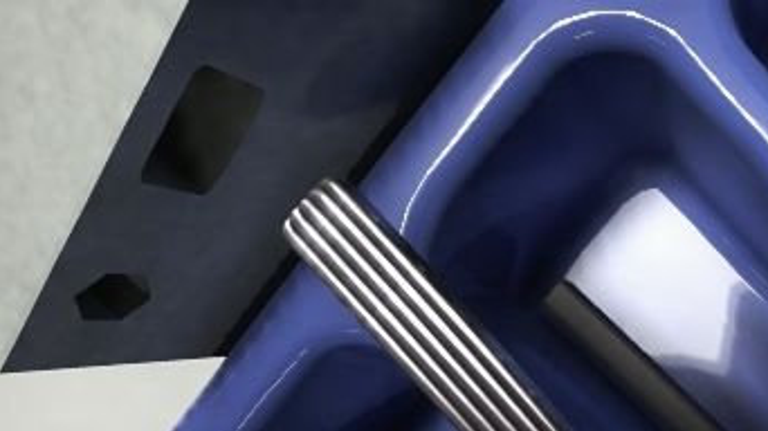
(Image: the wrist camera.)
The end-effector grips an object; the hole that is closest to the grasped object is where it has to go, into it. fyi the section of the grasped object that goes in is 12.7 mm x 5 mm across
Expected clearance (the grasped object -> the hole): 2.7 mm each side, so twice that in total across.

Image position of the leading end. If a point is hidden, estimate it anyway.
[312, 204]
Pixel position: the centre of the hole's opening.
[205, 135]
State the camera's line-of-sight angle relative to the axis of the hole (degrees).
51 degrees
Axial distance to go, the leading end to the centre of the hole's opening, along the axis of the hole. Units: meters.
0.015 m
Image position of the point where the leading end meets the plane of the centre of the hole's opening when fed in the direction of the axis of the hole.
[223, 120]
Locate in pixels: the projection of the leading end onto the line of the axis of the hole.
[295, 219]
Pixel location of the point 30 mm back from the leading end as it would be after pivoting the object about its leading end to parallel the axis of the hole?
[479, 360]
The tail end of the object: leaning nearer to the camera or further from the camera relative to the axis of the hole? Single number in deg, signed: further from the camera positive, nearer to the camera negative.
5
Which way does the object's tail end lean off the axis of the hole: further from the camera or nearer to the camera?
Further
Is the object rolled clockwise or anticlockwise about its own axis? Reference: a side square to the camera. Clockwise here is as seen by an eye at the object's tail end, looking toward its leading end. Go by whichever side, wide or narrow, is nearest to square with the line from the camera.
Anticlockwise
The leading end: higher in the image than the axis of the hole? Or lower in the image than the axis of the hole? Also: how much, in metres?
Higher, 0.003 m
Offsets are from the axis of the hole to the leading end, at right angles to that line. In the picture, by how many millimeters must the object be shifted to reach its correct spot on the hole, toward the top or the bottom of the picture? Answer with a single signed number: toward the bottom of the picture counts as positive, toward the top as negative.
+3 mm
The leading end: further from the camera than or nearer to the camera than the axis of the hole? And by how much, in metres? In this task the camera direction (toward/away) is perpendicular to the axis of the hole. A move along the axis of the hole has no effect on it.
0.000 m
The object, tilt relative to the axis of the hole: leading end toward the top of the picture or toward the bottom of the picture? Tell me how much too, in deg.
Up, 5 degrees
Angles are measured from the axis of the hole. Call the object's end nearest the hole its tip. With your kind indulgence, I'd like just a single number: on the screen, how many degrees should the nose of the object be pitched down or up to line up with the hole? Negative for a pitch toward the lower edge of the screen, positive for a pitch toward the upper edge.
-5°
